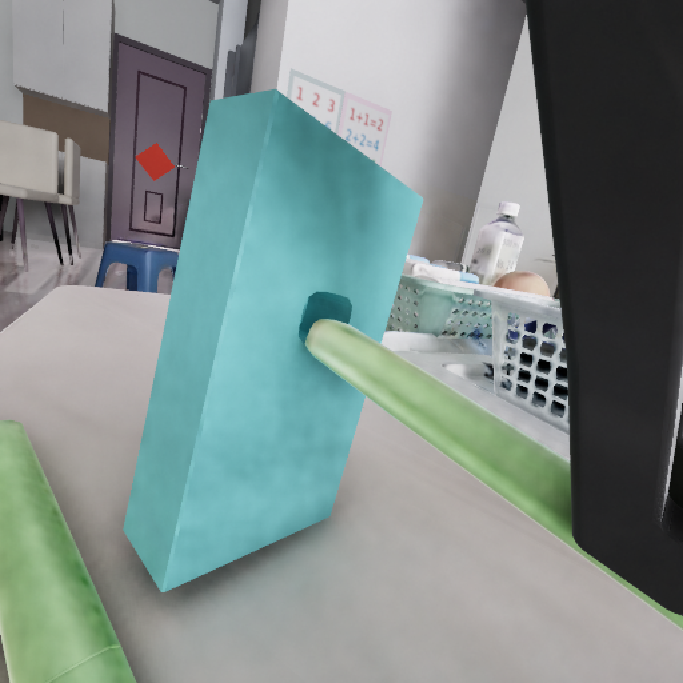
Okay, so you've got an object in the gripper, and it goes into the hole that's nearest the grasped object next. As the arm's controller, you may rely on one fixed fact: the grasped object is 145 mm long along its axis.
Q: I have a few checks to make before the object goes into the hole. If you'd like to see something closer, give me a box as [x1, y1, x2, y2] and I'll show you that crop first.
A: [170, 140, 540, 510]
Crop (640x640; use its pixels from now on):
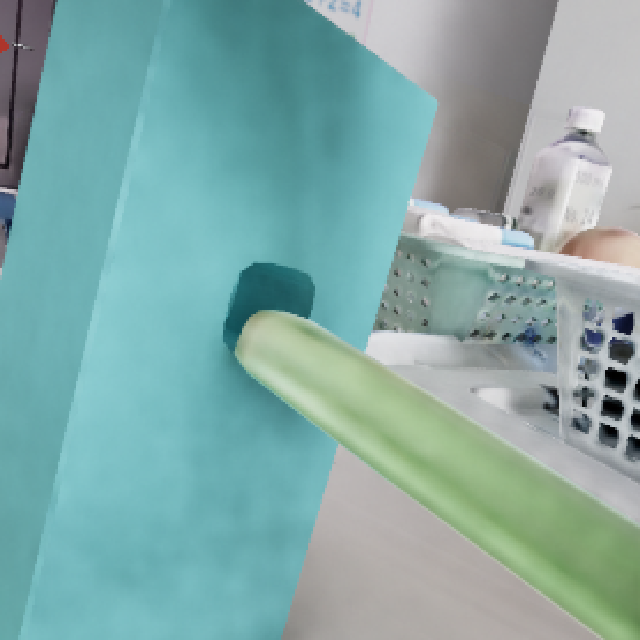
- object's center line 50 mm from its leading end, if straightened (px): [601, 473]
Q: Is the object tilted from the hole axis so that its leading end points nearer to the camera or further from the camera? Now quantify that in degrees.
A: nearer, 7°
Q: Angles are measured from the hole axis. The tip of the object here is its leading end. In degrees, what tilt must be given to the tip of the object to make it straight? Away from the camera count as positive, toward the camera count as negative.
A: +7°
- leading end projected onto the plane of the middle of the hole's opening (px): [246, 327]
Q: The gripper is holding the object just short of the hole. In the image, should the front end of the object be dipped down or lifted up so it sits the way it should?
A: down
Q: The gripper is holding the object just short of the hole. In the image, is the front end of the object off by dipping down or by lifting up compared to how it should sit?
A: up
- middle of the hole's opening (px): [271, 312]
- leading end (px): [261, 333]
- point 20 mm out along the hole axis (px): [373, 350]
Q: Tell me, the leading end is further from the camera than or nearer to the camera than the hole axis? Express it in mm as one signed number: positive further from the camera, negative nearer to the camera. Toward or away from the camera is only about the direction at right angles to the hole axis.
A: -4.2
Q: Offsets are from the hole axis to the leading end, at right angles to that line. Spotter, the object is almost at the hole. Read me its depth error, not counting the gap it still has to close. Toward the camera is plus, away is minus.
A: +4.2 mm
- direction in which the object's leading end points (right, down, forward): [-0.72, -0.48, 0.50]
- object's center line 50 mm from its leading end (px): [573, 545]
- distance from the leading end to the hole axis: 5.5 mm
